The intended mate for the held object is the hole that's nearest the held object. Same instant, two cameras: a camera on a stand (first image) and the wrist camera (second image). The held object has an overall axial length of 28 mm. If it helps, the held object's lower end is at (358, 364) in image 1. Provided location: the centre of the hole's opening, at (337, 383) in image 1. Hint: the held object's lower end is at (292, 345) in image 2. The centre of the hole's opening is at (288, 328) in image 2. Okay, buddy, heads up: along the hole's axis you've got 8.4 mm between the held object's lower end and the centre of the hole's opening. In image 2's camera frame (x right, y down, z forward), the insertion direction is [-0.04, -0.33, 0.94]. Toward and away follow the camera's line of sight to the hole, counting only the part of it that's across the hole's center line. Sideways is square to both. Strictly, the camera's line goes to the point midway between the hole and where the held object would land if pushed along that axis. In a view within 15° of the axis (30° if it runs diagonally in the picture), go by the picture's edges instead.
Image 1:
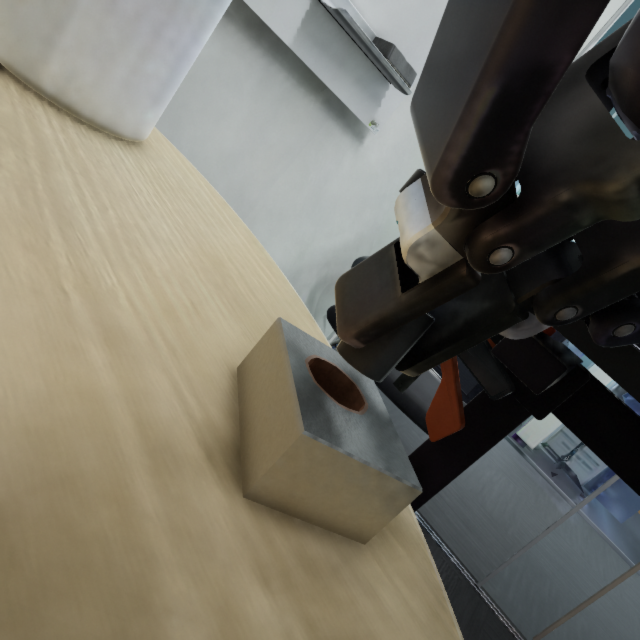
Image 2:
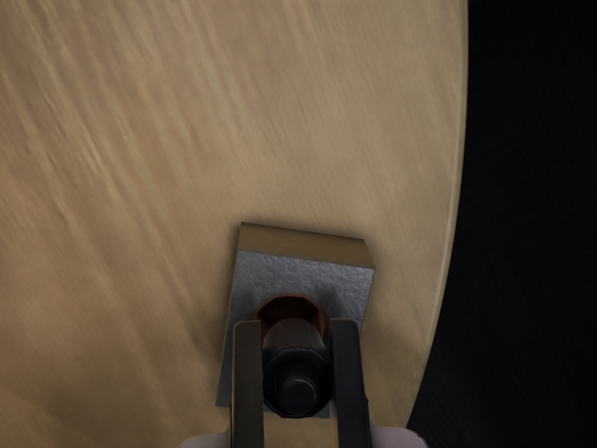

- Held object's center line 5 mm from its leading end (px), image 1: (369, 350)
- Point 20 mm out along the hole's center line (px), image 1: (383, 332)
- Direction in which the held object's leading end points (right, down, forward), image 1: [-0.58, 0.80, 0.17]
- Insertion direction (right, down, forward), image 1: [-0.62, 0.73, 0.29]
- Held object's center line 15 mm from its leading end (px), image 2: (295, 369)
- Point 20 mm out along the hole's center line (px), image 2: (291, 368)
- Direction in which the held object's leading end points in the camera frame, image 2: [-0.06, -0.19, 0.98]
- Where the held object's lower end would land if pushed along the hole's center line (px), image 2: (291, 329)
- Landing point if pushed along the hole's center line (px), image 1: (339, 385)
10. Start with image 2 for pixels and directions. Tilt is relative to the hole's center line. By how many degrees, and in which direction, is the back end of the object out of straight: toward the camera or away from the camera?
8.3°, toward the camera
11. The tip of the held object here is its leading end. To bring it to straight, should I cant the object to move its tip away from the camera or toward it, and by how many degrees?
Tip toward the camera, 8.3°
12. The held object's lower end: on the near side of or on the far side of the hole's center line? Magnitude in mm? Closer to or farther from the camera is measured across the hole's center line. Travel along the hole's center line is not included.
0.5 mm to the far side
